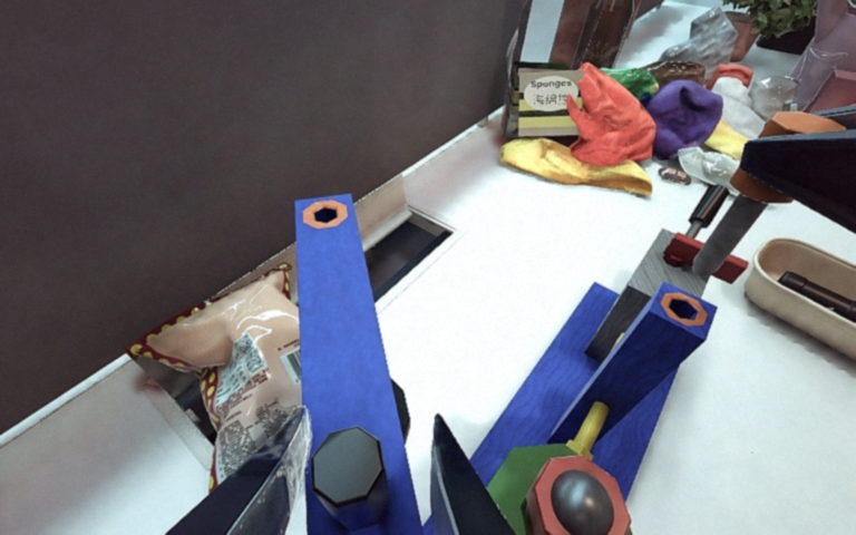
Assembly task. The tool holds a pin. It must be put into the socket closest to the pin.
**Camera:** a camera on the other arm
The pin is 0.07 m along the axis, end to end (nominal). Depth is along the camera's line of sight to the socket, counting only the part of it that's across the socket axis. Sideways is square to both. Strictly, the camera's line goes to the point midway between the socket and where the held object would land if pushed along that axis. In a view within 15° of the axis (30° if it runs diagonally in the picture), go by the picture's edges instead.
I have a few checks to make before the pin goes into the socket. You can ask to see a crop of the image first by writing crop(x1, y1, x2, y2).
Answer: crop(600, 180, 770, 350)
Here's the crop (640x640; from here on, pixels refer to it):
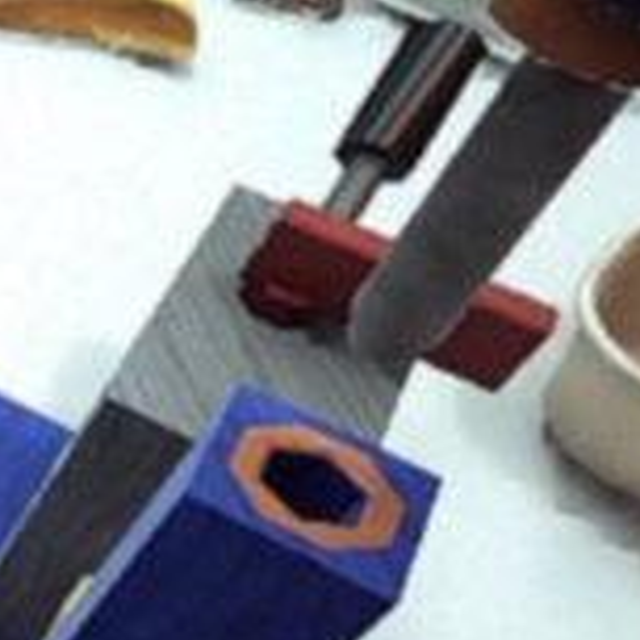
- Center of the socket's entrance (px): (315, 484)
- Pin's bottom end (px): (376, 348)
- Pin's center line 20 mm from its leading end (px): (467, 223)
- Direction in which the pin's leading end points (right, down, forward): [0.00, 0.72, 0.70]
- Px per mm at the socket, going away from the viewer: 5.1
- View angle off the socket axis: 50°

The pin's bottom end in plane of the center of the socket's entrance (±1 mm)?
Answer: No
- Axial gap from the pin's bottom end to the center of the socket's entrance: 21 mm
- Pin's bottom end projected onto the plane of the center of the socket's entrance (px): (287, 454)
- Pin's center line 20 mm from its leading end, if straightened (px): (476, 228)
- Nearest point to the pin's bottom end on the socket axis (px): (408, 378)

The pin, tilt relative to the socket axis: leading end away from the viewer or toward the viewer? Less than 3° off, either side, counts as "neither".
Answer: neither

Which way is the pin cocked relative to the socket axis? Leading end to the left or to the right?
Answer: Right

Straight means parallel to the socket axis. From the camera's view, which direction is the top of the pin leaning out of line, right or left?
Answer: Left

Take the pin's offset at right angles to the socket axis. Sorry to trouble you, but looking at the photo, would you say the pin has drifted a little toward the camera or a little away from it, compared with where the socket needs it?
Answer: away
